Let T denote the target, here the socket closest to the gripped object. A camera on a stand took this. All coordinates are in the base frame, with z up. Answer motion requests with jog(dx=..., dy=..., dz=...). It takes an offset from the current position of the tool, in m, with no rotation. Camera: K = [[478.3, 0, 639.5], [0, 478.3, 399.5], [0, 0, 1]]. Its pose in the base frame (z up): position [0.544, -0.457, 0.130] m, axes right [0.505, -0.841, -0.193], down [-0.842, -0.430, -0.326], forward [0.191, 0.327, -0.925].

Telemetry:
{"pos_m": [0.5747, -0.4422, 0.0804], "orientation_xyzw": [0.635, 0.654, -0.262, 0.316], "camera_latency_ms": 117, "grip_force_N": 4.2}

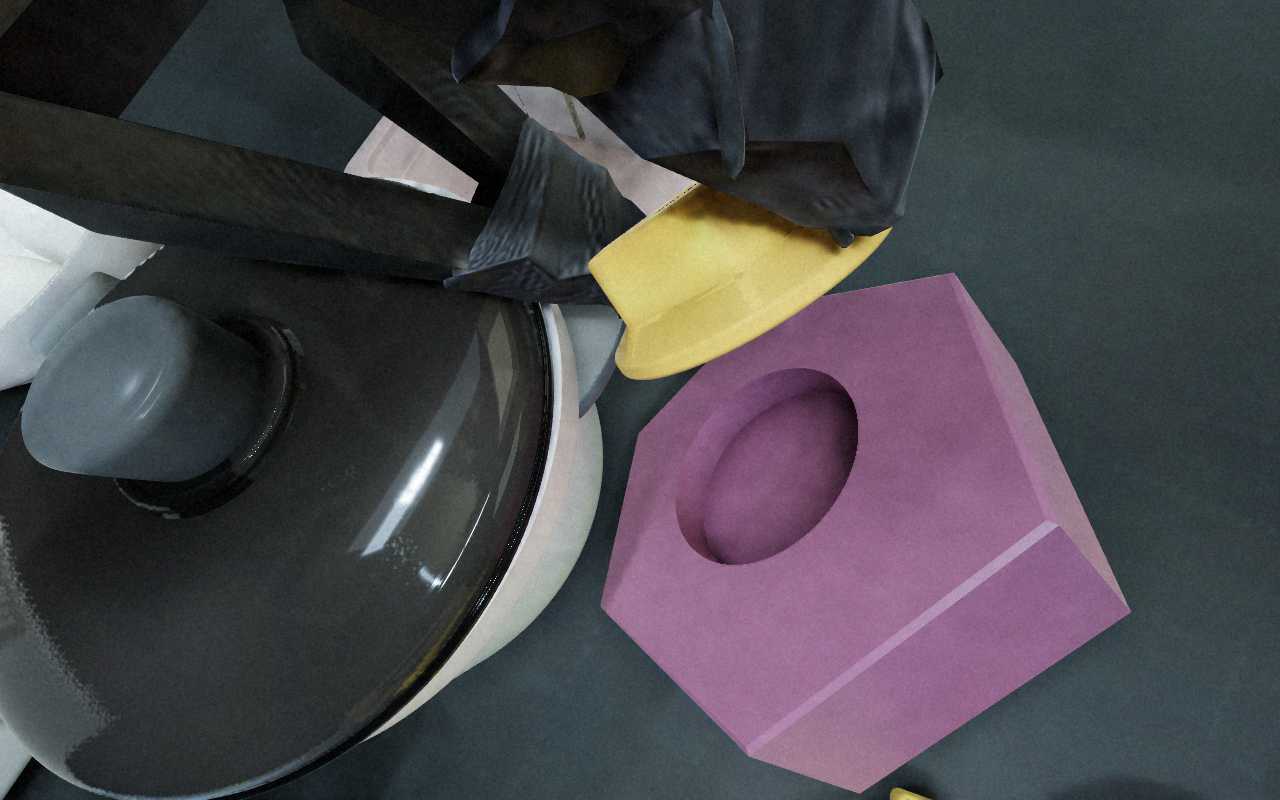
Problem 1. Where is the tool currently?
[0.5747, -0.4422, 0.0804]
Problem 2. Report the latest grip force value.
4.2 N
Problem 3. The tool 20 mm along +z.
jog(dx=0.0000, dy=0.0000, dz=0.0200)
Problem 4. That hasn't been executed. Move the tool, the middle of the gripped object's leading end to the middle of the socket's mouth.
jog(dx=-0.0108, dy=-0.0076, dz=-0.0311)
